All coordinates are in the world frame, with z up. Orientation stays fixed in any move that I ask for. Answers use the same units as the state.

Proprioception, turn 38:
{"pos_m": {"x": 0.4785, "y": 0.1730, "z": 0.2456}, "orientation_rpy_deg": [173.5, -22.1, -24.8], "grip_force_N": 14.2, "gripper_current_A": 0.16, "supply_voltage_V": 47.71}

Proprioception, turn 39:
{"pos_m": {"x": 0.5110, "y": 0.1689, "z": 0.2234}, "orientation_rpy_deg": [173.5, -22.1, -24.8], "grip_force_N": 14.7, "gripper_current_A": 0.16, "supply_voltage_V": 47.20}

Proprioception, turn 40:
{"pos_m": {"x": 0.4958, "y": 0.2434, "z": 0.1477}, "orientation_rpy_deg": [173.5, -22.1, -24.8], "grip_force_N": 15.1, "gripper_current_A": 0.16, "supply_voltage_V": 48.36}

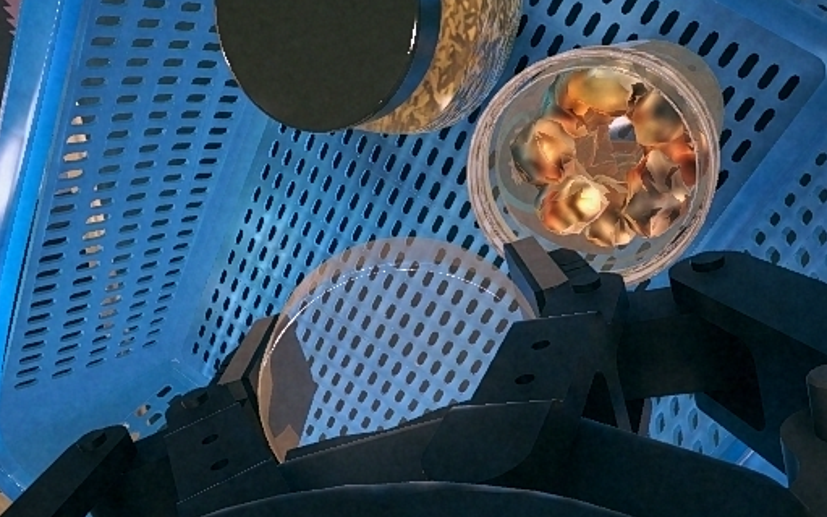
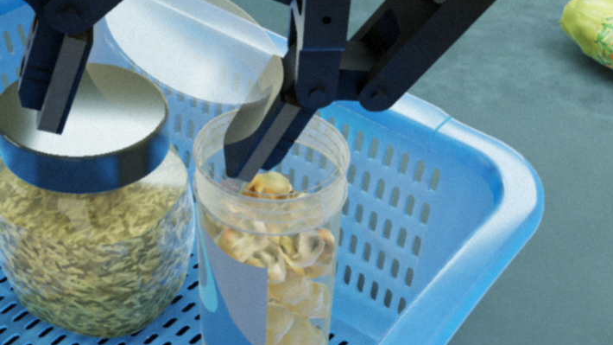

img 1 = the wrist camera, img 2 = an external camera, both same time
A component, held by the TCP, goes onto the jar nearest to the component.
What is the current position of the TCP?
{"x": 0.4958, "y": 0.2434, "z": 0.1477}
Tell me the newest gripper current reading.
0.16 A
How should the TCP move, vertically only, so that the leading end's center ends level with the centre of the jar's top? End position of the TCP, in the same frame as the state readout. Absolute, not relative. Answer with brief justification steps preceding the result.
Now at {"x": 0.4958, "y": 0.2434, "z": 0.1477}
Move by {"x": 0.0000, "y": 0.0000, "z": -0.0466}
x: 0.4958 + 0.0000 = 0.4958
y: 0.2434 + 0.0000 = 0.2434
z: 0.1477 - 0.0466 = 0.1011
So: {"x": 0.4958, "y": 0.2434, "z": 0.1011}
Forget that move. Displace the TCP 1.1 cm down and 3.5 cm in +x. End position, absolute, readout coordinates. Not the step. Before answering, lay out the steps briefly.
Now at {"x": 0.4958, "y": 0.2434, "z": 0.1477}
Move by {"x": 0.0350, "y": 0.0000, "z": -0.0110}
x: 0.4958 + 0.0350 = 0.5308
y: 0.2434 + 0.0000 = 0.2434
z: 0.1477 - 0.0110 = 0.1367
So: {"x": 0.5308, "y": 0.2434, "z": 0.1367}
